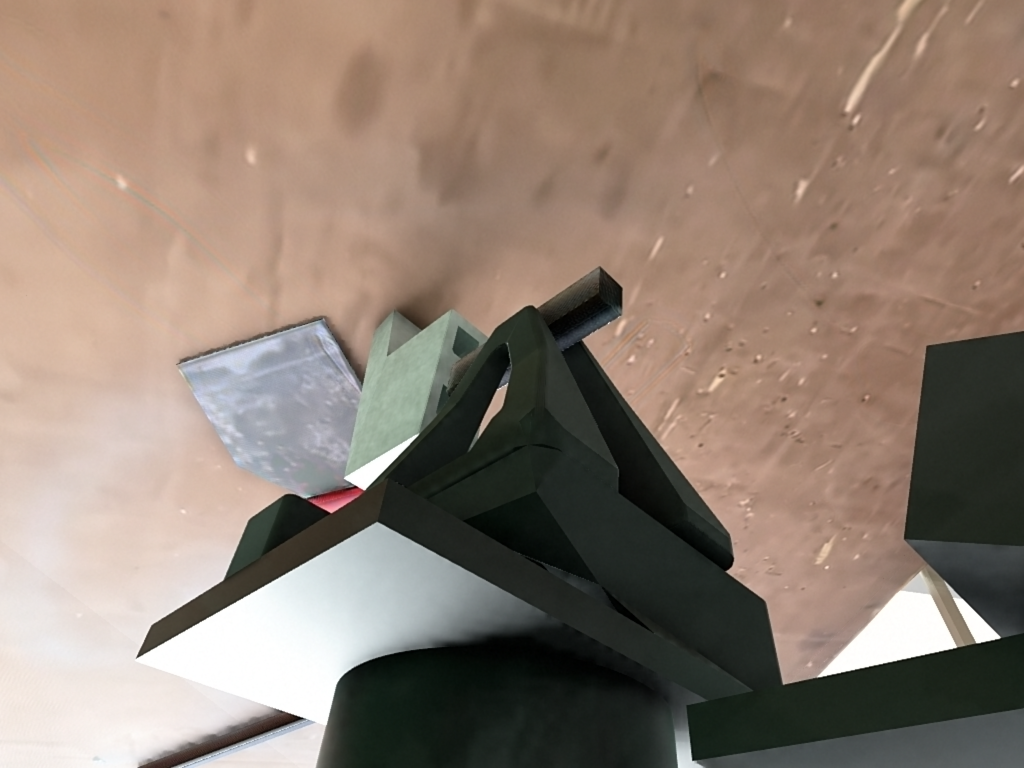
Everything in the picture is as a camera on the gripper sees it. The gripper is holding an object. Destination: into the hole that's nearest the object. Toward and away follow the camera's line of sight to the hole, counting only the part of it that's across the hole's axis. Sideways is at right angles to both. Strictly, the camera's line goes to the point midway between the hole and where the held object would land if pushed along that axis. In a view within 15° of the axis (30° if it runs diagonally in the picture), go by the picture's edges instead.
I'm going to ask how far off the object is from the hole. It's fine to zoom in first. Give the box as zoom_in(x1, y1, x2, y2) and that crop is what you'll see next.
zoom_in(390, 360, 490, 460)
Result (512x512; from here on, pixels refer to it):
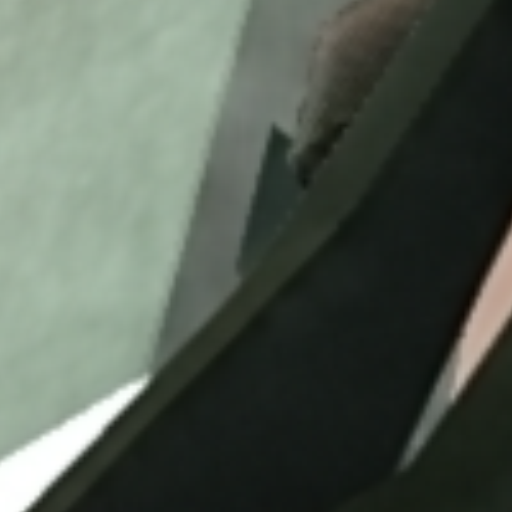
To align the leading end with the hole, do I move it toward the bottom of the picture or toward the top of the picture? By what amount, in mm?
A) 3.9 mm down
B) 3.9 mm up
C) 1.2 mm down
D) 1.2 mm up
A
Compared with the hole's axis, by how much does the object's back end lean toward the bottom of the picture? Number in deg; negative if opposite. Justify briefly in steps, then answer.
Leading end at (361, 138)
10 mm back along its center line: (476, 67)
If it were straight, that would be at (477, 65)
The difference has a component of 1.5 px toward the bottom of the picture
At about 17.63 px/mm, that's 1.5 / 17.63 = 0.1 mm
Its back end leans asin(0.1 / 10) = 1° that way, so its leading end points toward the top of the picture
=> 1
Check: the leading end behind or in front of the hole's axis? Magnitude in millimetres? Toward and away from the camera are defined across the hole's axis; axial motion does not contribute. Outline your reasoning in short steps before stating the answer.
Leading end at (361, 138), hole at (313, 244)
Gap along the axis ≈ 10.9 mm
Pushed straight in, it lands at (242, 213)
Its miss has a component of 43.8 px toward the viewer
Scale that way ≈ 10.85 px/mm
Offset = 43.8 / 10.85 = 4.0 mm
=> 4.0 mm in front
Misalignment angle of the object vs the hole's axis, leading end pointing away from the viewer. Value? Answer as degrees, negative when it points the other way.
1
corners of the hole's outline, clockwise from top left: (272, 123), (391, 209), (356, 367), (231, 281)
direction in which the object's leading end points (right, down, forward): [-0.70, 0.40, 0.59]
